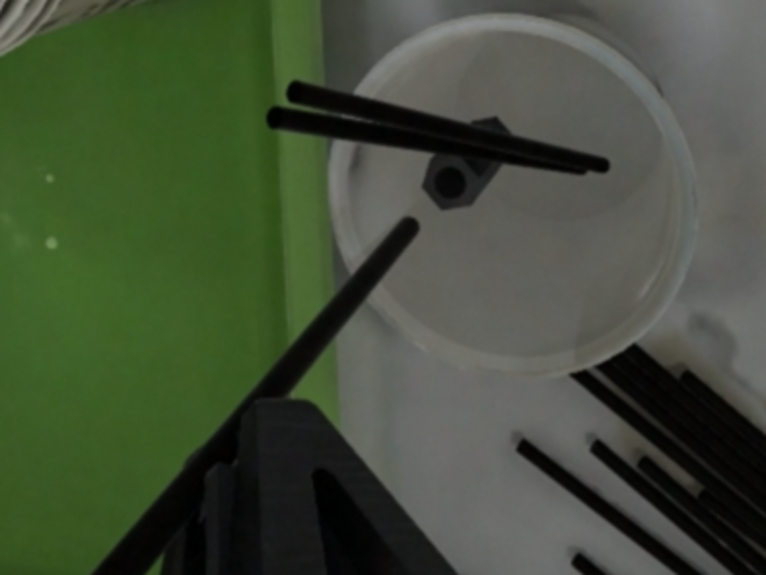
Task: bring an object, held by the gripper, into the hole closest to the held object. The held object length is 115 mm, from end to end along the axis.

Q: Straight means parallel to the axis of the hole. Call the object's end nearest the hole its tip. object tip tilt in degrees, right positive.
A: 2
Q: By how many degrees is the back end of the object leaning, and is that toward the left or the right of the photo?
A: 2°, toward the left.
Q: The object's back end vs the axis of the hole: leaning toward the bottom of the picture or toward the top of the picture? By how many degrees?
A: down, 4°
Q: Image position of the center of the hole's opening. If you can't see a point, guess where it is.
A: (450, 182)
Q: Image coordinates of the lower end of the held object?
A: (409, 226)
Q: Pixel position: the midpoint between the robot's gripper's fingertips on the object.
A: (251, 440)
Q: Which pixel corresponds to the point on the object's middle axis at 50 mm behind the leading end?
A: (311, 344)
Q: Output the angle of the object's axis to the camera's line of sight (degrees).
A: 26°
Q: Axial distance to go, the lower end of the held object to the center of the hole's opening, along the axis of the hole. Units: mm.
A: 35 mm
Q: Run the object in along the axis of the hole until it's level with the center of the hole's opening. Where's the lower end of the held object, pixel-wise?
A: (449, 182)
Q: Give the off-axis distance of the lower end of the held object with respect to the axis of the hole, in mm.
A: 0 mm
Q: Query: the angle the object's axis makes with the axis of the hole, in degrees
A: 4°
